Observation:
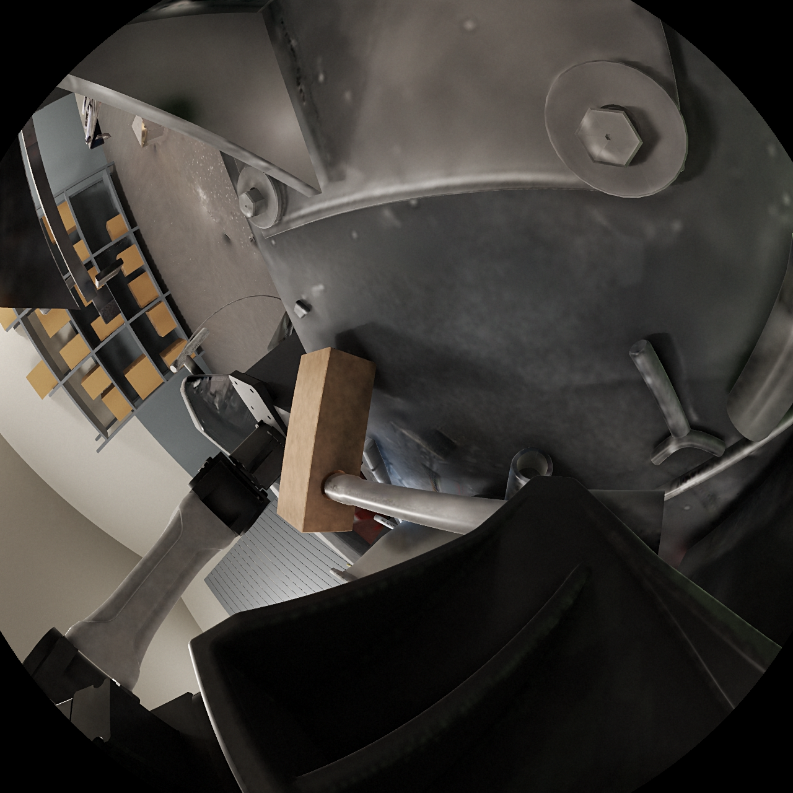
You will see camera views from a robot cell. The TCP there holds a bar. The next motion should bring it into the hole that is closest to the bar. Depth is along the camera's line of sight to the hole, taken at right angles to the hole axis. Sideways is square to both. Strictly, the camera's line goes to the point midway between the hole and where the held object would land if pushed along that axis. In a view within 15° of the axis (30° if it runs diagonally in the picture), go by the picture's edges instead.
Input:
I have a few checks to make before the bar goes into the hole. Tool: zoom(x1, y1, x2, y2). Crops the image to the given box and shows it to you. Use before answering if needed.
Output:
zoom(270, 410, 400, 540)
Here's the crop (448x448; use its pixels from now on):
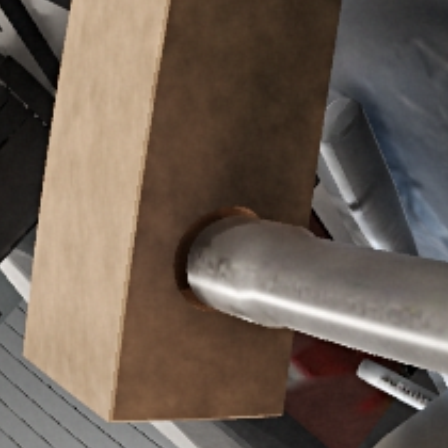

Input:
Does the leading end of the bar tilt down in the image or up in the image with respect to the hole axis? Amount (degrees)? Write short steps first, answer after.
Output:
Leading end at [230, 261]
30 mm back along its center line: [361, 293]
If it were straight, that would be at [365, 312]
The difference has a component of 16.5 px up in the image
At about 8.37 px/mm, that's 16.5 / 8.37 = 2.0 mm
Its rear end leans asin(2.0 / 30) = 4° that way, so its leading end points down in the image
Final answer: 4 deg down

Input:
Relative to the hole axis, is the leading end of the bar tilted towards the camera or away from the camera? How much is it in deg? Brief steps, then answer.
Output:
If it were straight, the bar would be seen about 34° from end-on
It's seen about 32° from end-on
Its rear end leans 34 - 32 = 2° towards the camera, so its leading end points away from the camera
Final answer: 2 deg away

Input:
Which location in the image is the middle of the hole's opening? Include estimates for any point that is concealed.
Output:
[222, 257]

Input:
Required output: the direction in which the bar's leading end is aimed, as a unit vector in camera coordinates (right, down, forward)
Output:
[-0.66, 0.10, 0.74]

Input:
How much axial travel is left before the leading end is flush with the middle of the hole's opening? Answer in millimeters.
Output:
2.1 mm

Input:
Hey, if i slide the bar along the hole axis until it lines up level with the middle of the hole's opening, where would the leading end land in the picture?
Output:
[222, 258]
